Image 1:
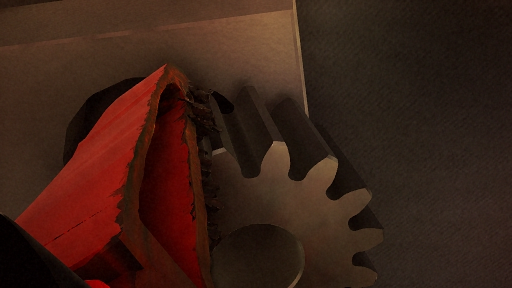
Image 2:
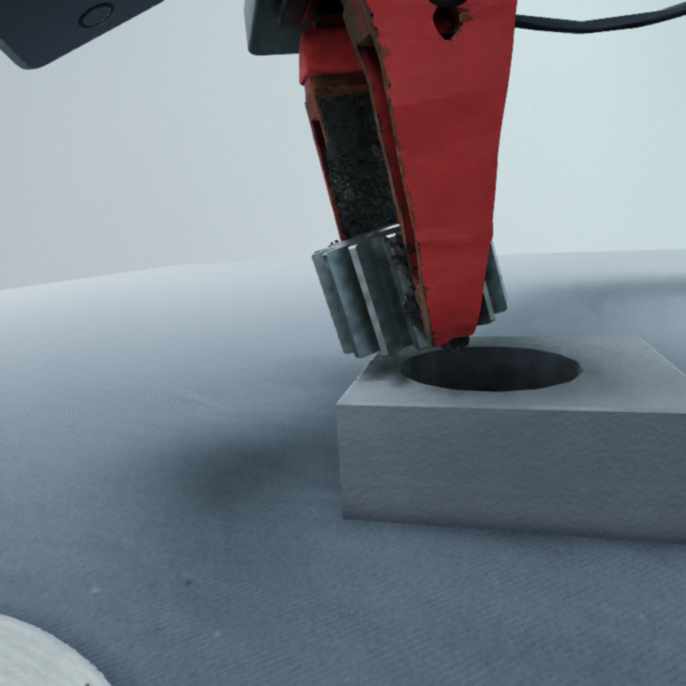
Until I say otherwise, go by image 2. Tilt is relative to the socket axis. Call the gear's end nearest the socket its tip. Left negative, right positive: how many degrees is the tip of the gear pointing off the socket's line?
14°
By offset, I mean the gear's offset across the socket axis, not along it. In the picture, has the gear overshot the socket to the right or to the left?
It has overshot to the left.
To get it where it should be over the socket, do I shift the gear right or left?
right
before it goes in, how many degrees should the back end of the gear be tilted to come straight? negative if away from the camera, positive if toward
-4°
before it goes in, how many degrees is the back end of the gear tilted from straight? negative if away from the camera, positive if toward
+4°
